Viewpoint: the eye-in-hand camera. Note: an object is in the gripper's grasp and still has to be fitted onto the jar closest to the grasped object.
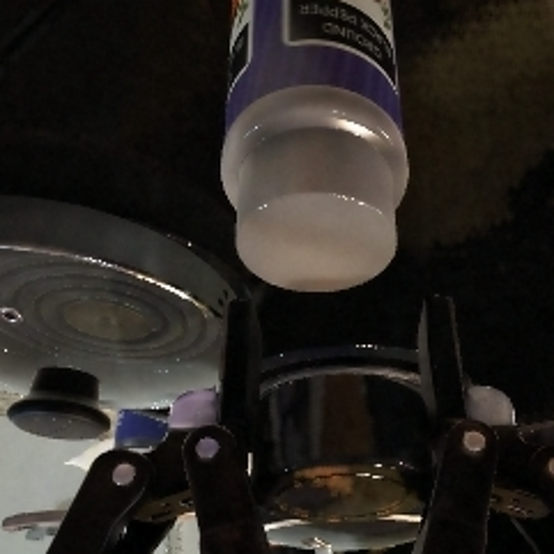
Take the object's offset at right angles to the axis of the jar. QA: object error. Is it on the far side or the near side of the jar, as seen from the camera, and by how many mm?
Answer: Far side, 23.0 mm

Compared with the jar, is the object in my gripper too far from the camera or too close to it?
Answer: It's too far from the camera.

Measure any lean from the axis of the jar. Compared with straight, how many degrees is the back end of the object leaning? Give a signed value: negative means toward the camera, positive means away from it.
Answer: -8°

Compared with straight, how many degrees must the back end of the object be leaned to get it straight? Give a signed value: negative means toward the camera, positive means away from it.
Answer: +8°

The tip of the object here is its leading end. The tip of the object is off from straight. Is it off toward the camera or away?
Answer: away

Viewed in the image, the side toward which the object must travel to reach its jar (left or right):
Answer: Left

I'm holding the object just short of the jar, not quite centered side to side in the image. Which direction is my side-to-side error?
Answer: Rightward.
